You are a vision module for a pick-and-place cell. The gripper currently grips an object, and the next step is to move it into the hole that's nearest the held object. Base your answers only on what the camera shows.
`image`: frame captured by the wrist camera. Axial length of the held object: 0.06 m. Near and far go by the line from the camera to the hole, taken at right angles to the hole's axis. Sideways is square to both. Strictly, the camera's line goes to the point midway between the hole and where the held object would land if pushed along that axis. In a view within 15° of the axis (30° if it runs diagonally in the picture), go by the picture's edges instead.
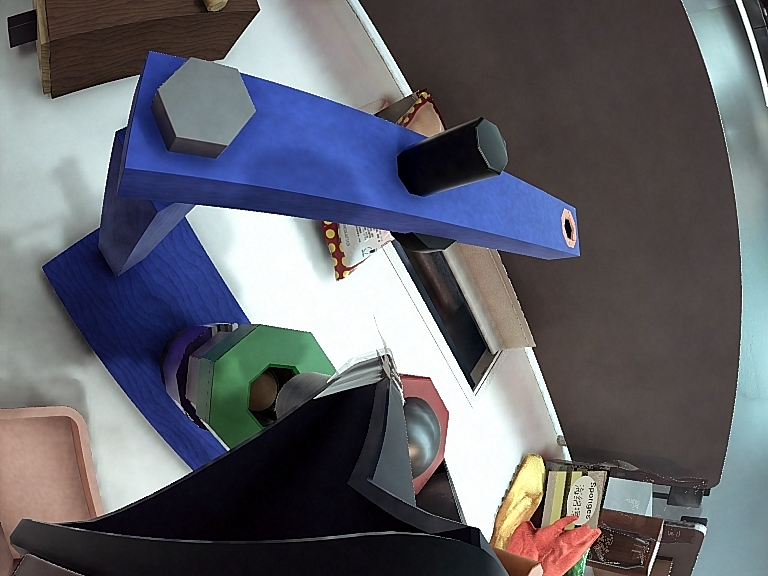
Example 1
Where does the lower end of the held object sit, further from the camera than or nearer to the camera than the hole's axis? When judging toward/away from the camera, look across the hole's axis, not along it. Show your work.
Leading end at [301, 404], hole at [278, 398]
Gap along the axis ≈ 32.9 mm
Pushed straight in, it lands at [263, 390]
Its miss has a component of 17.3 px nearer to the camera
Scale that way ≈ 2.07 px/mm
Offset = 17.3 / 2.07 = 8.4 mm
Answer: Nearer
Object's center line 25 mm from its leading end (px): [342, 419]
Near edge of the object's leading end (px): [275, 395]
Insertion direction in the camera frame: [-0.67, 0.07, 0.74]
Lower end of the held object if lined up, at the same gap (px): [319, 412]
